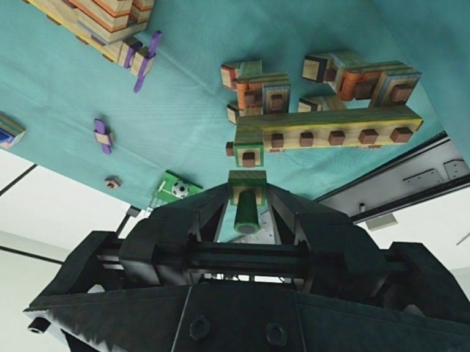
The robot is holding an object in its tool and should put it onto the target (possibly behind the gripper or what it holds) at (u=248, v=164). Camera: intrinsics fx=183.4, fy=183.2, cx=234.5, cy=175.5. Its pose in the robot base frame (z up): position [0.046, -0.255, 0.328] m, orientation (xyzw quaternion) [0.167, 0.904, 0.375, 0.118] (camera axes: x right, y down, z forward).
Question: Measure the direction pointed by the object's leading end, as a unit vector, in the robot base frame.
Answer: [0.02, 0.01, -1.00]
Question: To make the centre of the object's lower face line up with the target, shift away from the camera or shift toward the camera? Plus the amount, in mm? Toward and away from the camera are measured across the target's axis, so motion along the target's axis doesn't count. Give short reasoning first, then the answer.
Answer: Leading end at (247, 182), target at (248, 164)
Gap along the axis ≈ 30.8 mm
Pushed straight on, it lands at (248, 159)
Its miss has a component of 4.5 px toward the camera
Scale that way ≈ 0.73 px/mm
Offset = 4.5 / 0.73 = 6.2 mm
Final answer: 6.2 mm away
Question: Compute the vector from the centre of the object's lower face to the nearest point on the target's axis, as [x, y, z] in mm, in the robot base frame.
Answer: [2.3, 5.8, 0.0]
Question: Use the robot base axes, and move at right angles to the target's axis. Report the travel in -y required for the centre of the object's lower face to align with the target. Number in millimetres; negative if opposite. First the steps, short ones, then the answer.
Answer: Move right ≈ 0.1 mm, along [-0.93, 0.38, 0.00]
Move away from the camera ≈ 6.2 mm, along [0.38, 0.93, 0.00]
y: 0.1 × 0.38 + 6.2 × 0.93 = 5.8 mm
Final answer: -5.8
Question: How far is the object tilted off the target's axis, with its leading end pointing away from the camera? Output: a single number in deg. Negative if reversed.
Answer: 1
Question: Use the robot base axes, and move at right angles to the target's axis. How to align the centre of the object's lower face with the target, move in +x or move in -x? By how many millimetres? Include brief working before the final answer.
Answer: Move right ≈ 0.1 mm, along [-0.93, 0.38, 0.00]
Move away from the camera ≈ 6.2 mm, along [0.38, 0.93, 0.00]
x: 0.1 × -0.93 + 6.2 × 0.38 = 2.3 mm
Final answer: 2.3 mm +x
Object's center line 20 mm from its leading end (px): (247, 199)
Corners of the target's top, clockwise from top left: (242, 159), (254, 159), (255, 168), (243, 168)
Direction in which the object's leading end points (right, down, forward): [0.07, -0.71, 0.71]
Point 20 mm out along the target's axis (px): (247, 178)
